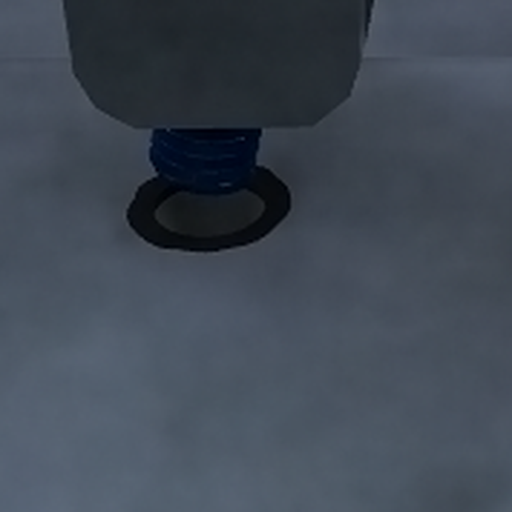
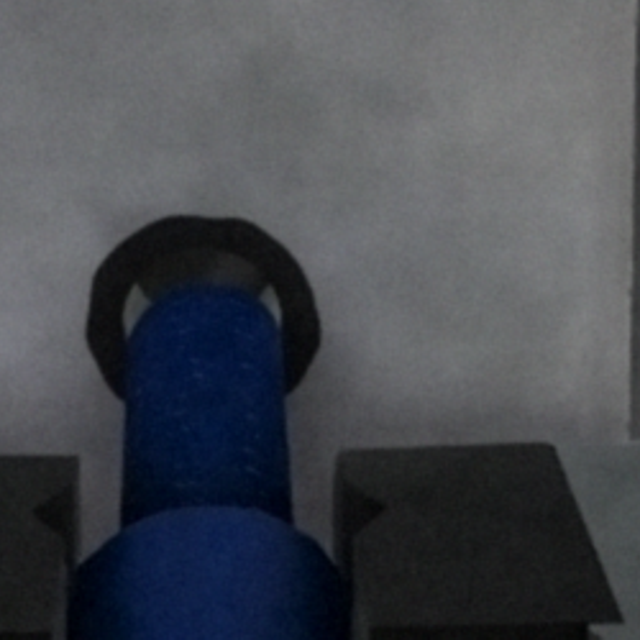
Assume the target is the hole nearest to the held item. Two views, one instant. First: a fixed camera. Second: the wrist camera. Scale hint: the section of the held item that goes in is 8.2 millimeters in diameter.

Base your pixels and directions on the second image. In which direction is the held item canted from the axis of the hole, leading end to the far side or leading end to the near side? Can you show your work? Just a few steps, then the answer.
Leading end at (204, 340)
20 mm back along its center line: (208, 618)
If it were straight, that would be at (202, 541)
The difference has a component of 82.2 px to the far side
At about 20.97 px/mm, that's 82.2 / 20.97 = 3.9 mm
Its rear end leans asin(3.9 / 20) = 11° that way, so its leading end points to the near side
Final answer: near side

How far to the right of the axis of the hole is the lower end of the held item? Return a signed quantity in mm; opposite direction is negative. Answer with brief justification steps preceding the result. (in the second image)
Leading end at (204, 340), hole at (202, 323)
Gap along the axis ≈ 3.3 mm
Pushed straight in, it lands at (204, 314)
Its miss has a component of 2.8 px right
Scale that way ≈ 17.99 px/mm
Offset = 2.8 / 17.99 = 0.2 mm
Final answer: +0.2

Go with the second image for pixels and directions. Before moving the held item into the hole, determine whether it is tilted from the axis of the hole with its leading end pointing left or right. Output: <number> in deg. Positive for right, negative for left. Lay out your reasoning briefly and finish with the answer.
Leading end at (204, 340)
20 mm back along its center line: (208, 618)
If it were straight, that would be at (202, 541)
The difference has a component of 7.3 px right
At about 22.82 px/mm, that's 7.3 / 22.82 = 0.3 mm
Its rear end leans asin(0.3 / 20) = 1° that way, so its leading end points left
Final answer: -1

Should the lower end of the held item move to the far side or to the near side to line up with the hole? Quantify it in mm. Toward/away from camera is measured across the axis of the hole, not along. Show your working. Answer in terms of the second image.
The second image: leading end at (204, 340), hole at (202, 323)
The first image: leading end at (201, 166), hole at (209, 204)
Let g be the gap along the axis, d the offset away from the second image's camera, and s the offset to the right in the second image
s ≈ 0.2 mm
In the second image it looks 0.9 mm out along the axis: 0.41 g + 0.91 d = 0.9
In the first image it looks 2.9 mm out along the axis: 0.84 g - 0.12 d + 0.52 s = 2.9
Solving: g = 3.3 mm, d = -0.5 mm
Final answer: 0.5 mm to the far side
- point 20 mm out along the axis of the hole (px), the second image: (199, 511)
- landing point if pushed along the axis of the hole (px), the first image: (203, 203)
